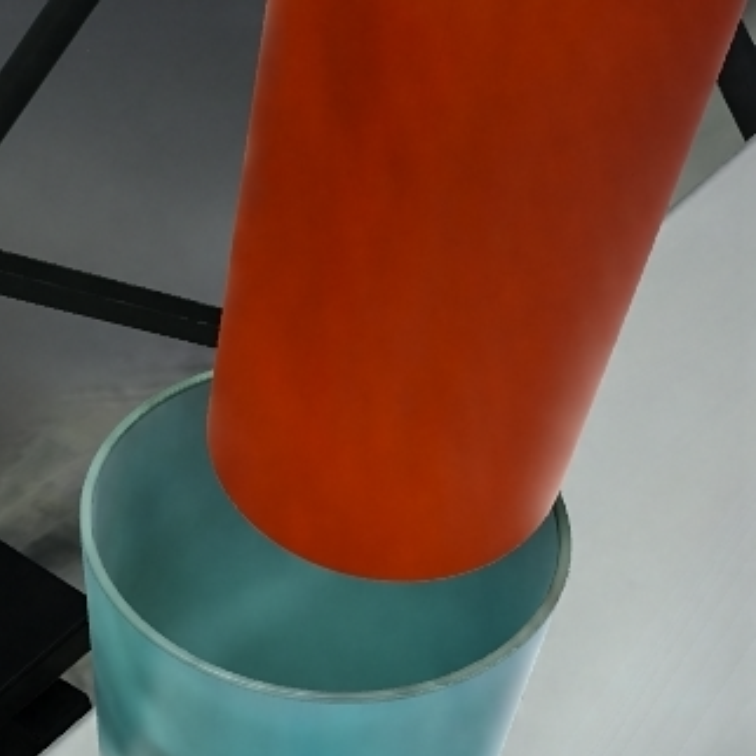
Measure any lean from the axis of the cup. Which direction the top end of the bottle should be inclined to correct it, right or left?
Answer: It should be inclined to the left.
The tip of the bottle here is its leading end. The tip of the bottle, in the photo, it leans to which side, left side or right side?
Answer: left
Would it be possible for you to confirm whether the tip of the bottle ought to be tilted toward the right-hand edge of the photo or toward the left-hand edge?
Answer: It ought to be tilted toward the right-hand edge.
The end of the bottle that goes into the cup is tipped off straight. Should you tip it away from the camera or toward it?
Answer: toward
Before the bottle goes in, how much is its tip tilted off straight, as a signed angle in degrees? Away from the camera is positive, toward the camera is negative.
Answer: +7°
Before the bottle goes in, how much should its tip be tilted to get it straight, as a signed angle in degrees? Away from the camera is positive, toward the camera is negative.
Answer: -7°
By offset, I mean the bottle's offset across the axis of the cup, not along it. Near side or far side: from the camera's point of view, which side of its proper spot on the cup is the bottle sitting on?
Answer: Far side
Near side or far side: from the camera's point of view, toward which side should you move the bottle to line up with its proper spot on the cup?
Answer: Near side
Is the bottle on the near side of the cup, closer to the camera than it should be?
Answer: No
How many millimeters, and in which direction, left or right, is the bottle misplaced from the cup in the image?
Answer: 4.7 mm, right
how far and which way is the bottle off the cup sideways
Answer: 4.7 mm right
